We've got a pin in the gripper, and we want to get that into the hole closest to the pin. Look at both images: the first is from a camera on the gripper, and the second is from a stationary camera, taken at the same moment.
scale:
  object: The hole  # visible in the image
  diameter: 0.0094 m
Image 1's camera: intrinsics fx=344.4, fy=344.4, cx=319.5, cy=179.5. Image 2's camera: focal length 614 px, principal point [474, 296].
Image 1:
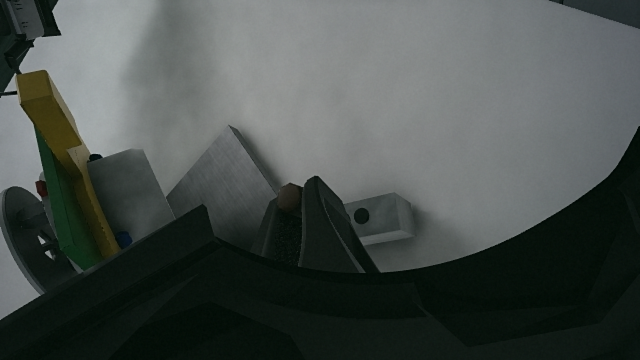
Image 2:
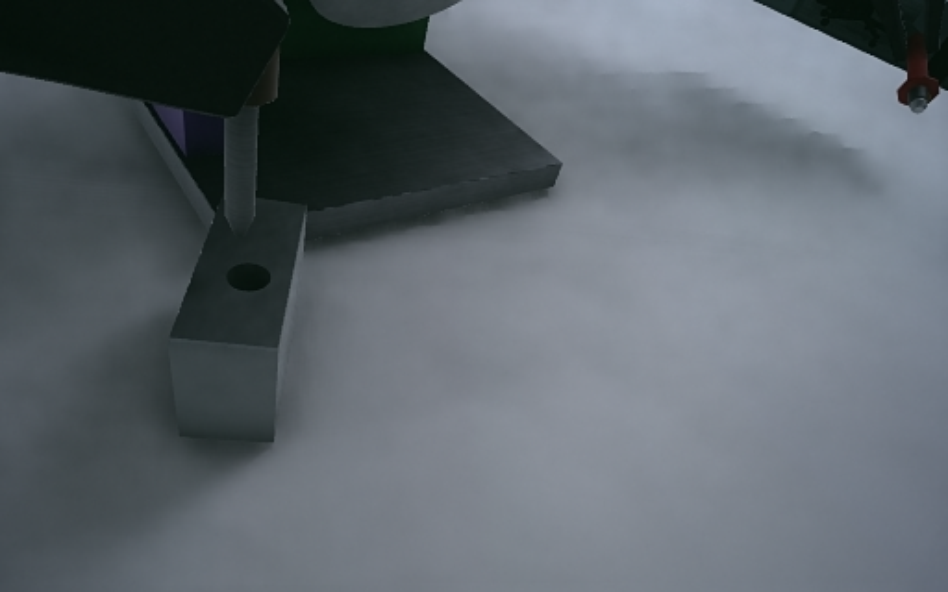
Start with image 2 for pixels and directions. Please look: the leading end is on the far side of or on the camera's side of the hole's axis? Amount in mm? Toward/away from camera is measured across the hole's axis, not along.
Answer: Far side, 5 mm

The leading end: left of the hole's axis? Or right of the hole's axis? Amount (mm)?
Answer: Left, 2 mm

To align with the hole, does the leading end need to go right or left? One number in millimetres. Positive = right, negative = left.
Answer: 2
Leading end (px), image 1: [349, 220]
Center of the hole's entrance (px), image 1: [361, 216]
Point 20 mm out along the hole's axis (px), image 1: [346, 210]
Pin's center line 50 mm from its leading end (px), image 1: [300, 202]
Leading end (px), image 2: [239, 236]
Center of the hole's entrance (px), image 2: [248, 277]
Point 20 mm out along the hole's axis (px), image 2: [249, 204]
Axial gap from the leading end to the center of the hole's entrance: 8 mm
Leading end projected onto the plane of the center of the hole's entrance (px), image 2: [240, 262]
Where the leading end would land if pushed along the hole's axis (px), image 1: [355, 222]
